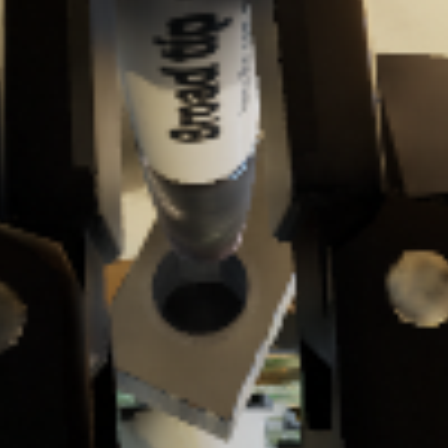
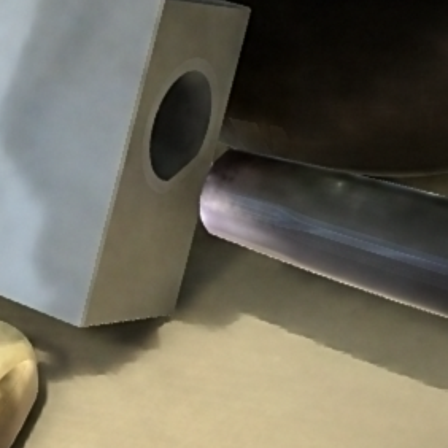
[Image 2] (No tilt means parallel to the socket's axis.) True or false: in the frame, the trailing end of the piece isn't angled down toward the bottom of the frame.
True
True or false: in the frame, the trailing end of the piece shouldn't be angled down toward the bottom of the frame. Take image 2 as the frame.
False
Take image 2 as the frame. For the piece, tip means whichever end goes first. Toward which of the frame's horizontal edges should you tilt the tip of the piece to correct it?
Toward the top edge
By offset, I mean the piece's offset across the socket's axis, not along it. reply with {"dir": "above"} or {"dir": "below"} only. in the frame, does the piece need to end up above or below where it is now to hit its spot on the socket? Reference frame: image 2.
{"dir": "above"}
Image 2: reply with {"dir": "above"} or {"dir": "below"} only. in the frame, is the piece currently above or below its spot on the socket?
{"dir": "below"}
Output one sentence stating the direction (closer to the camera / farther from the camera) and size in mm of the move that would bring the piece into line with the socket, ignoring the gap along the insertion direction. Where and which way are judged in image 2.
Move it 4.5 mm closer to the camera.
